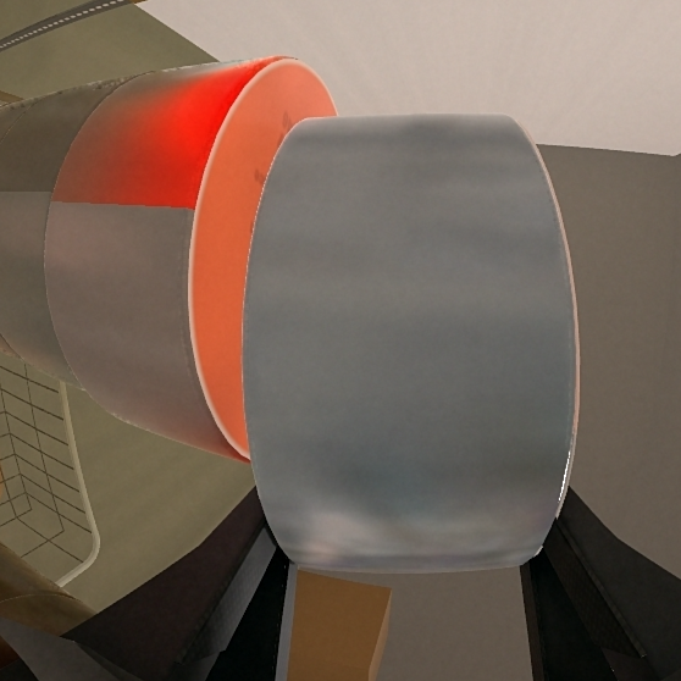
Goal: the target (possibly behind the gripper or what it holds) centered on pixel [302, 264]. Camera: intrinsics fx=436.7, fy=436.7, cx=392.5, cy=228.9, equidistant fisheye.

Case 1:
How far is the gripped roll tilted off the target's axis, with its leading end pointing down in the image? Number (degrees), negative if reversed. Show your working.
Leading end at [321, 343]
50 mm back along its center line: [492, 340]
If it were straight, that would be at [494, 359]
The difference has a component of 17.1 px up in the image
At about 3.46 px/mm, that's 17.1 / 3.46 = 4.9 mm
Its tail end leans asin(4.9 / 50) = 6° that way, so its leading end points down in the image
Answer: 6

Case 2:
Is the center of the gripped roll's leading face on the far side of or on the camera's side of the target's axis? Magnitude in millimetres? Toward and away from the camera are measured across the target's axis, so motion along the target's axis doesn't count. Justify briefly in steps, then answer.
Leading end at [321, 343], target at [302, 264]
Gap along the axis ≈ 11.8 mm
Pushed straight on, it lands at [284, 338]
Its miss has a component of 10.3 px towards the camera
Scale that way ≈ 1.18 px/mm
Offset = 10.3 / 1.18 = 8.7 mm
Answer: camera's side, 8.7 mm

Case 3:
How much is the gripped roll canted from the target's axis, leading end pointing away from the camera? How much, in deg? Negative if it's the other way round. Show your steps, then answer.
If it were straight, the gripped roll would be seen about 72° from end-on
It's seen about 78° from end-on
Its tail end leans 78 - 72 = 6° away from the camera, so its leading end points towards the camera
Answer: -6
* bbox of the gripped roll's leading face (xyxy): [237, 118, 351, 567]
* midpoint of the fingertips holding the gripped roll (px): [408, 478]
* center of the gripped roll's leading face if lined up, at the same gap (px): [337, 267]
